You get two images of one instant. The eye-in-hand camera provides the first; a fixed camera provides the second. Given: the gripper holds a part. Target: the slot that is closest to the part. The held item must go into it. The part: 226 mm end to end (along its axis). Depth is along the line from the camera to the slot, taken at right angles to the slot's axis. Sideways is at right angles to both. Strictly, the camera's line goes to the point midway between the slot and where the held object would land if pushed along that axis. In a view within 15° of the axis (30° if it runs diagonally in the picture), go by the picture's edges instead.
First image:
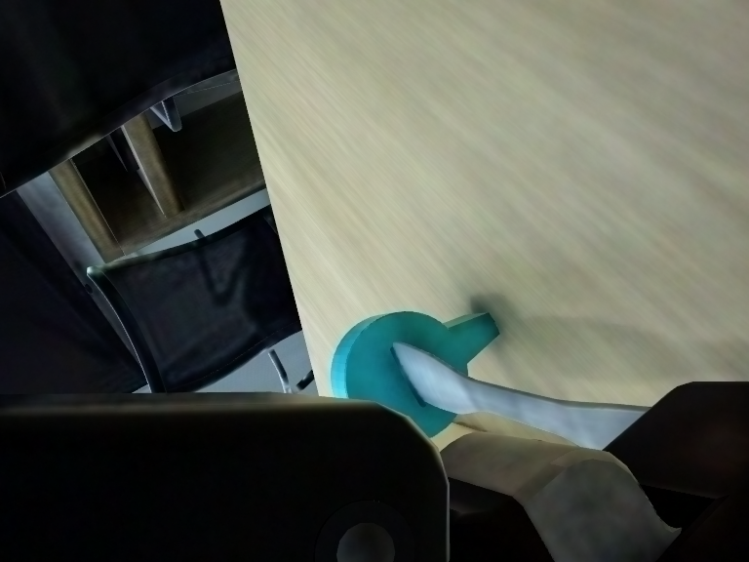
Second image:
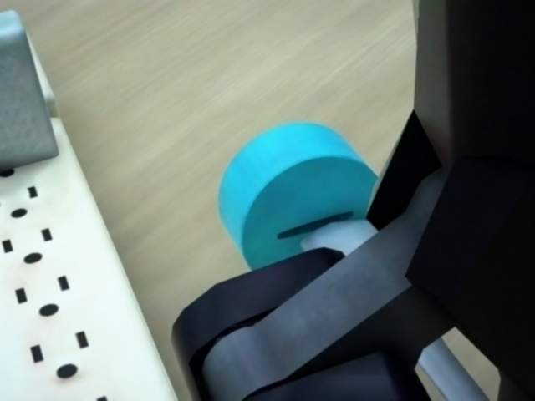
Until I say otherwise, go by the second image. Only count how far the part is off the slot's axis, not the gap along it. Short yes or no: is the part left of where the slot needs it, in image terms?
No

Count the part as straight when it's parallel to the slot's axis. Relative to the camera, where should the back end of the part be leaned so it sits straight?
Away from the camera

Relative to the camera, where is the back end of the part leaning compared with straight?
Toward the camera
